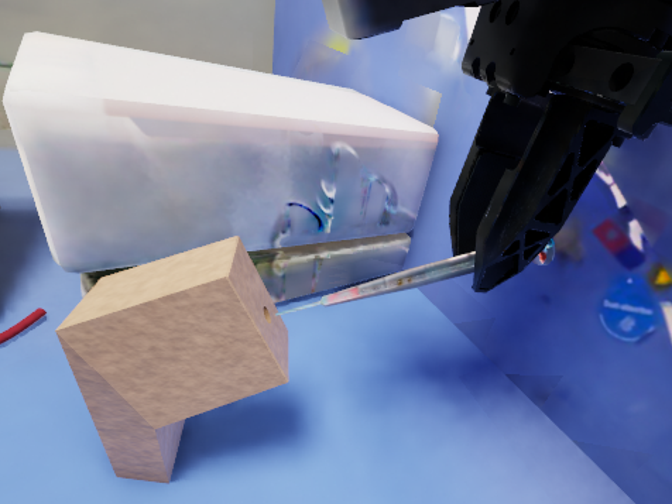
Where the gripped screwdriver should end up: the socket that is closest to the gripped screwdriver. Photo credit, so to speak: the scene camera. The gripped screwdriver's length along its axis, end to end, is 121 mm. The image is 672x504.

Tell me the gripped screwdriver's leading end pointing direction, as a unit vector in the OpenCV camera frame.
[-0.95, 0.26, -0.17]
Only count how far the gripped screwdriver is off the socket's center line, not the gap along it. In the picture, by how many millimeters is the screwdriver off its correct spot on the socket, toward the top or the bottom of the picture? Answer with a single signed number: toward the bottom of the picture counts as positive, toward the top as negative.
+1.1 mm
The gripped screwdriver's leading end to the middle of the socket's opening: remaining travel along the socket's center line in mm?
0.8 mm
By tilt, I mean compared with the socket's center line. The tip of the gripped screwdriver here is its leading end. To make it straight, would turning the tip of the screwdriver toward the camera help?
No
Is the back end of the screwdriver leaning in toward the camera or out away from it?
away
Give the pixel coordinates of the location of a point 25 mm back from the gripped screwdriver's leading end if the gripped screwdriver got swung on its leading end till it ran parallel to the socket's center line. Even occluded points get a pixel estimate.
[335, 294]
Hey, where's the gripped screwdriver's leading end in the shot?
[276, 314]
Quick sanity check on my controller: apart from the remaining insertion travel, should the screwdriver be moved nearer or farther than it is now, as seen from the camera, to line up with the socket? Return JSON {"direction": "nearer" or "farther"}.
{"direction": "nearer"}
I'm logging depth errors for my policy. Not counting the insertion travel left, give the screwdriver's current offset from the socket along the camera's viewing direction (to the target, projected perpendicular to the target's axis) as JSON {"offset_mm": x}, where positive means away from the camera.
{"offset_mm": 10.1}
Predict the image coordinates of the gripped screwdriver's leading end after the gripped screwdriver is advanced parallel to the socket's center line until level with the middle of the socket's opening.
[274, 315]
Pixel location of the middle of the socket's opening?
[266, 314]
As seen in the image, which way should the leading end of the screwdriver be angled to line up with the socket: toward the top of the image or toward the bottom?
bottom
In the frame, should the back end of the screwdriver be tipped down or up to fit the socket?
up
